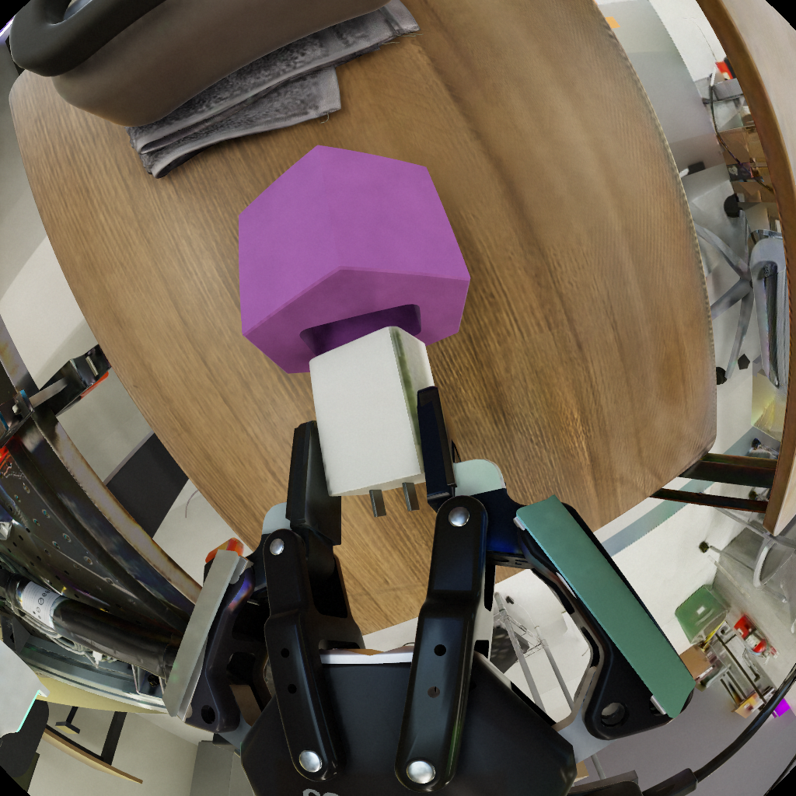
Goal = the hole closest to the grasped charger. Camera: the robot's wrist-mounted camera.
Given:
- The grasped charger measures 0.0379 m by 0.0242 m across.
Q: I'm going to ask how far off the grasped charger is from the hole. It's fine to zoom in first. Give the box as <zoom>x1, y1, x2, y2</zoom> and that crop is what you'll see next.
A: <zoom>190, 220, 570, 600</zoom>
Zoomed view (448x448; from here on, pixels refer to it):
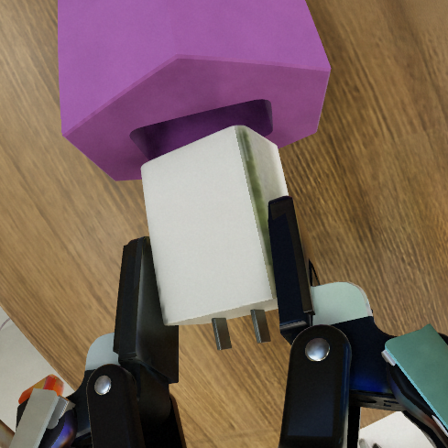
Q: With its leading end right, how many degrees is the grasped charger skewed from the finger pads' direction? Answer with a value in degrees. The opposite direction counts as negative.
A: 0
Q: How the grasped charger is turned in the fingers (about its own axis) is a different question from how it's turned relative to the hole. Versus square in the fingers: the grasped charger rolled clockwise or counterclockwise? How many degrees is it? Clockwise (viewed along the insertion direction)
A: 12 deg counterclockwise
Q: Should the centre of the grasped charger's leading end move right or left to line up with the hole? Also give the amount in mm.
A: 0.6 mm right
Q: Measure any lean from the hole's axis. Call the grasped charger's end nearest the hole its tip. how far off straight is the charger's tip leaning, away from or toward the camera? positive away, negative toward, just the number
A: +6°
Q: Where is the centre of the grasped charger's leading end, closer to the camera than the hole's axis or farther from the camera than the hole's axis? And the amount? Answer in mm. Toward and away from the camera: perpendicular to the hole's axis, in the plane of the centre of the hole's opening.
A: 0.1 mm farther
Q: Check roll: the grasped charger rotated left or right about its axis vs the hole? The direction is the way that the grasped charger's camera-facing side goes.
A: Left
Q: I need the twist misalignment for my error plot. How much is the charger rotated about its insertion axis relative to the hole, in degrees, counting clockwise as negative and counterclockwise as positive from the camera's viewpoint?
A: 25°
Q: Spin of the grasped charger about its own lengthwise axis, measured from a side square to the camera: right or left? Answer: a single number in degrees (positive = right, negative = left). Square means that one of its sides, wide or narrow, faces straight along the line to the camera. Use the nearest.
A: -29
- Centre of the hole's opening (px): (205,132)
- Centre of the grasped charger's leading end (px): (208,155)
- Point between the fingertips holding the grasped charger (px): (220,235)
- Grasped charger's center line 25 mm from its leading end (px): (221,233)
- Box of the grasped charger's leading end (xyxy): [142, 120, 275, 184]
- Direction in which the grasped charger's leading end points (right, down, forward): [-0.18, -0.92, 0.33]
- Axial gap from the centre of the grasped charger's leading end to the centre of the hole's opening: 7.7 mm
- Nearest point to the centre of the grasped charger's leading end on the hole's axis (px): (210,155)
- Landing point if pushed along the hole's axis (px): (203,133)
